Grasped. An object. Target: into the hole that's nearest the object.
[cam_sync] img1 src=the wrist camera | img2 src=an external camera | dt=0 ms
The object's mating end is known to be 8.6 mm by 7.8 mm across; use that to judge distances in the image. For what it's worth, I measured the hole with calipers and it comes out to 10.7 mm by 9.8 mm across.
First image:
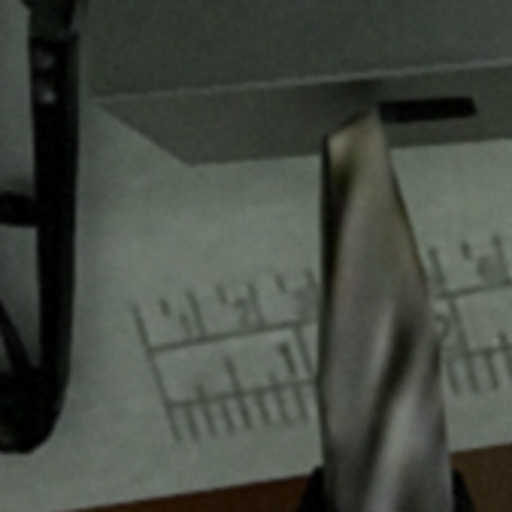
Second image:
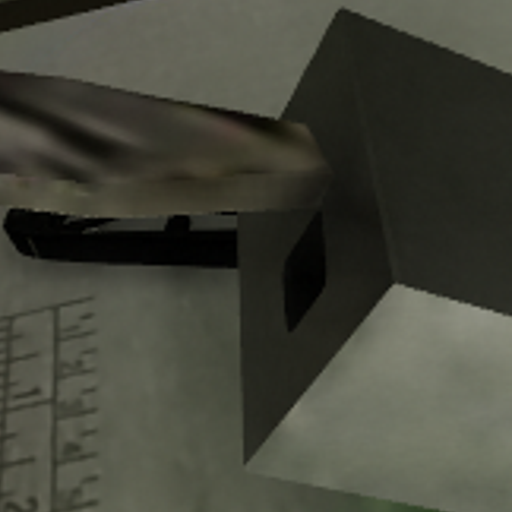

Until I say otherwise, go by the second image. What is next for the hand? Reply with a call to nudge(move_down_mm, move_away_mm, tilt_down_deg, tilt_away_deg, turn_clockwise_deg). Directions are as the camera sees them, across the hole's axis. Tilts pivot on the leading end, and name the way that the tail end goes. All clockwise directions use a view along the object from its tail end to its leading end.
nudge(9.5, 1.3, -9, -11, -17)

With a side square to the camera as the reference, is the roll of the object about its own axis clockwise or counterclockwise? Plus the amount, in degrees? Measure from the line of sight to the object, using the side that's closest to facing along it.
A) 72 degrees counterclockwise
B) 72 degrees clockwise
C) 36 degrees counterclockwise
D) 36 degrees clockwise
C

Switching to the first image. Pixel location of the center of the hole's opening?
(422, 110)

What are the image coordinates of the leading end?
(361, 105)

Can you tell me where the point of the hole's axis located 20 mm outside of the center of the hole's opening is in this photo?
(436, 309)

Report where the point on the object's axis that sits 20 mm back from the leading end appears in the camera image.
(370, 314)

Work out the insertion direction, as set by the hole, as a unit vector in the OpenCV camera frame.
[-0.03, -0.95, 0.32]

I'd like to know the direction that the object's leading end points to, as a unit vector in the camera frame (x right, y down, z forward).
[-0.04, -1.00, 0.08]

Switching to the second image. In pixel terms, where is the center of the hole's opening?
(303, 272)

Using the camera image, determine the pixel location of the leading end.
(327, 181)

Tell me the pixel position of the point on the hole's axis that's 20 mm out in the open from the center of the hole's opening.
(118, 219)

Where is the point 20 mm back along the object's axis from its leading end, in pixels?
(128, 152)

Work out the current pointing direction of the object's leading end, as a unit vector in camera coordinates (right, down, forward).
[0.99, 0.13, 0.08]

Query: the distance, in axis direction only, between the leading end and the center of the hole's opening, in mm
1

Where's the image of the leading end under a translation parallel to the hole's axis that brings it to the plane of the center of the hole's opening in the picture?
(336, 184)

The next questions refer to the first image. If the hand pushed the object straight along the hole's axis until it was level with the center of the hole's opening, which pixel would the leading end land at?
(361, 95)

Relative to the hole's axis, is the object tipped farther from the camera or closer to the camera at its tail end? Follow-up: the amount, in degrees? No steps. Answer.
14 degrees farther

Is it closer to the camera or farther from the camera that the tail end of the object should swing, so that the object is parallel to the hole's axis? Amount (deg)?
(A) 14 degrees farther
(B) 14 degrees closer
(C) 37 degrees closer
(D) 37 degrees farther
B

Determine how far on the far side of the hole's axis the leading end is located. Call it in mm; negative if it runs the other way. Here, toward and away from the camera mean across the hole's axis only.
-7

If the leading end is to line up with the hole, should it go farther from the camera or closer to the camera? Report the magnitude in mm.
7 mm farther
